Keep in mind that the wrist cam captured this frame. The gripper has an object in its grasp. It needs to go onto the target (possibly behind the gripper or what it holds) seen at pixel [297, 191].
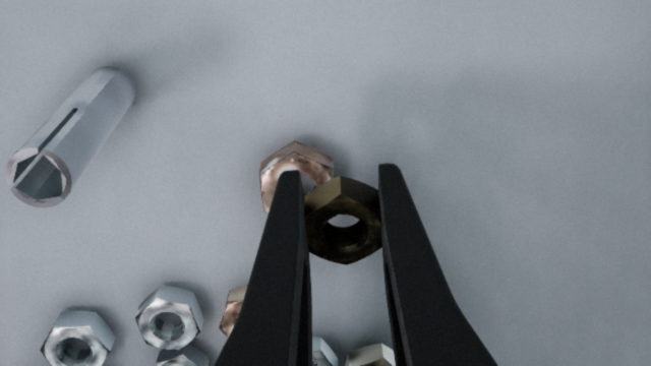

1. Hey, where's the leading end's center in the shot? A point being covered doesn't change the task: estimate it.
[342, 209]

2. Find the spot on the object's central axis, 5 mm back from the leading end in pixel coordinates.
[343, 225]

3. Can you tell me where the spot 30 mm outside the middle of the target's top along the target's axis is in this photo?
[293, 261]

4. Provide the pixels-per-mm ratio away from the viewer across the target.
4.2

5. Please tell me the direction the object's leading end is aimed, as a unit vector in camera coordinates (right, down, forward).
[-0.01, -0.58, 0.81]

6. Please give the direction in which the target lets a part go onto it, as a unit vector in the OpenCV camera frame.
[-0.01, -0.41, 0.91]

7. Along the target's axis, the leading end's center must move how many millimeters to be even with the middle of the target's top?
18.2 mm

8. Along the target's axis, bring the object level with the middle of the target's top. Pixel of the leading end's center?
[340, 171]

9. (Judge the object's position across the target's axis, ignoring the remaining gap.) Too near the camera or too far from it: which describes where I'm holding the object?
Too near the camera.

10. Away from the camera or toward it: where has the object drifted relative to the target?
Toward it

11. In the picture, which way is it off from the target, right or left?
right

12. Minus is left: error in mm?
9.1 mm

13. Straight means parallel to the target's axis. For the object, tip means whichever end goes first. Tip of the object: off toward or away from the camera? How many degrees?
Toward, 12°

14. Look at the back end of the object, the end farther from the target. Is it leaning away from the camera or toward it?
Away
